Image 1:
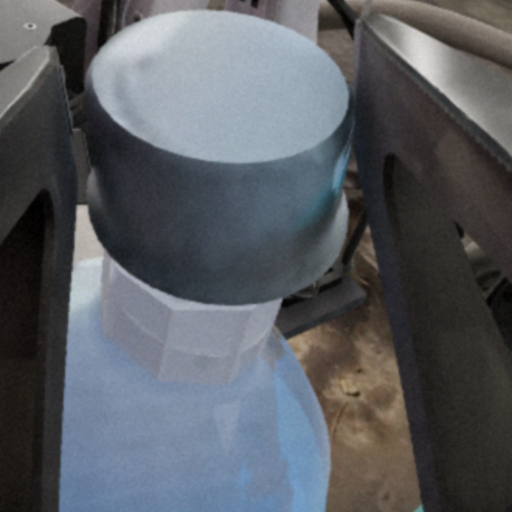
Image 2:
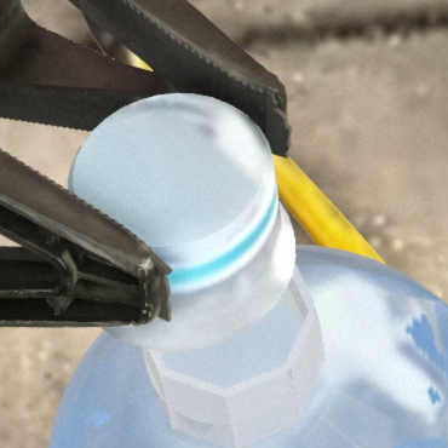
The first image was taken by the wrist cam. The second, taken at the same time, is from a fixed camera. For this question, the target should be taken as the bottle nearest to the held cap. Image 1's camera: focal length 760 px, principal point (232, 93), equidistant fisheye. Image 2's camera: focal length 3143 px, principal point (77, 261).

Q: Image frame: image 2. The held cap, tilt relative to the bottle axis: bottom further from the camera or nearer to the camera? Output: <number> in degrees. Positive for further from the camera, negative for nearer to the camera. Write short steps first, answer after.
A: If it were straight, the held cap would be seen about 28° from end-on
It's seen about 36° from end-on
Its tail end leans 36 - 28 = 8° further from the camera, so its bottom points nearer to the camera
So: -8
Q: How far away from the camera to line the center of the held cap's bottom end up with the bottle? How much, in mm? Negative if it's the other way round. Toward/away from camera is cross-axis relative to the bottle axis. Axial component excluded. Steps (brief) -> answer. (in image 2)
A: Image 2: bottom at (184, 259), bottle at (224, 314)
Image 1: bottom at (217, 203), bottle at (202, 240)
Let g be the gap along the axis, d the offset away from image 2's camera, and s the offset to the right in image 2
s ≈ -4.5 mm
In image 2 it looks 9.3 mm out along the axis: 0.45 g + 0.89 d + 0.01 s = 9.3
In image 1 it looks 5.1 mm out along the axis: 0.73 g - 0.52 d + 0.45 s = 5.1
Solving: g = 12.7 mm, d = 4.1 mm
So: -4.1
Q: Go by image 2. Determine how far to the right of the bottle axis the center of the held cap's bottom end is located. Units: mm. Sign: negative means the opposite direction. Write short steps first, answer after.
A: Bottom at (184, 259), bottle at (224, 314)
Gap along the axis ≈ 12.7 mm
Pushed straight on, it lands at (191, 297)
Its miss has a component of 28.7 px to the left
Scale that way ≈ 6.43 px/mm
Offset = 28.7 / 6.43 = 4.5 mm
So: -4.5
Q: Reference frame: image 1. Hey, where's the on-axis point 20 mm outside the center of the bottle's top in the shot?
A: (229, 132)
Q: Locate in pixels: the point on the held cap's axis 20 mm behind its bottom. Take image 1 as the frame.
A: (231, 81)
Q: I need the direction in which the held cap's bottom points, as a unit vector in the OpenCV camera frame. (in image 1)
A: [-0.09, 0.79, 0.61]
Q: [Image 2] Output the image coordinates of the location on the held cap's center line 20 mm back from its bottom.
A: (170, 182)
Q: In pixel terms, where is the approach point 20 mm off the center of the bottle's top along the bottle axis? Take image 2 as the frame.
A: (213, 255)
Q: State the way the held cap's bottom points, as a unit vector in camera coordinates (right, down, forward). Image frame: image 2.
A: [0.13, 0.57, 0.81]
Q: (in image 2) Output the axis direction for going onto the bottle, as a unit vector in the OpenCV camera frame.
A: [0.12, 0.46, 0.88]
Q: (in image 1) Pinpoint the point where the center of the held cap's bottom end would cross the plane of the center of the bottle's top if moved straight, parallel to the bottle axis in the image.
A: (200, 269)
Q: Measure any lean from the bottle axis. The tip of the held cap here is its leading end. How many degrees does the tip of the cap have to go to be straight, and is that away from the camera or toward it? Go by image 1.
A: 6°, toward the camera
